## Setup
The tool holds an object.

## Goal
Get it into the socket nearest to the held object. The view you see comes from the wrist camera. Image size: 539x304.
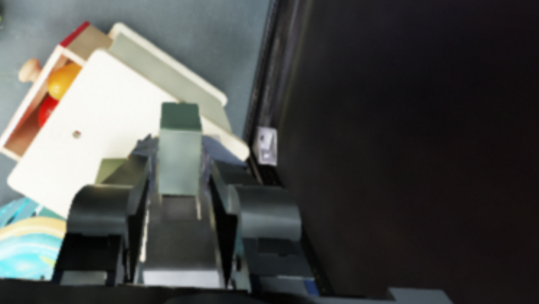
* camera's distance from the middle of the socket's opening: 21.9 cm
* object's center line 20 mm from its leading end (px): [179, 143]
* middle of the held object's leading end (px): [177, 175]

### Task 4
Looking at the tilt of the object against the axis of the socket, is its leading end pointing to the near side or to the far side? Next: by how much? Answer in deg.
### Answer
3.9° to the near side

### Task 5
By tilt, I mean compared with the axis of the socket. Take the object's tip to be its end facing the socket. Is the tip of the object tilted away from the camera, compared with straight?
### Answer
No
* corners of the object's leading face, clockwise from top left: [160, 157], [194, 159], [198, 197], [157, 195]
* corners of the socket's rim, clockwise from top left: [160, 175], [195, 174], [201, 219], [158, 219]
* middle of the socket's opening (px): [179, 195]

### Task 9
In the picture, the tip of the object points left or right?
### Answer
left

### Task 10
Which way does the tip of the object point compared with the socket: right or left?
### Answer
Left
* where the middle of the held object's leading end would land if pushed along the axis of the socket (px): [178, 203]

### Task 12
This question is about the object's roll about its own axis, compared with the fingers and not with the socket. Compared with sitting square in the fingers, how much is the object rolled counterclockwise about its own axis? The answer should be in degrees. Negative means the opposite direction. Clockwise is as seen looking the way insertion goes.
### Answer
-0.8
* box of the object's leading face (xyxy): [157, 157, 198, 197]
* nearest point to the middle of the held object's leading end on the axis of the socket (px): [178, 168]

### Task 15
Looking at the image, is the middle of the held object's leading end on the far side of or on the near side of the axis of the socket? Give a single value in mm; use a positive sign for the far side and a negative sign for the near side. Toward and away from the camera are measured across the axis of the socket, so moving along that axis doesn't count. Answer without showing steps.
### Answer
-6.9
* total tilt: 5.0°
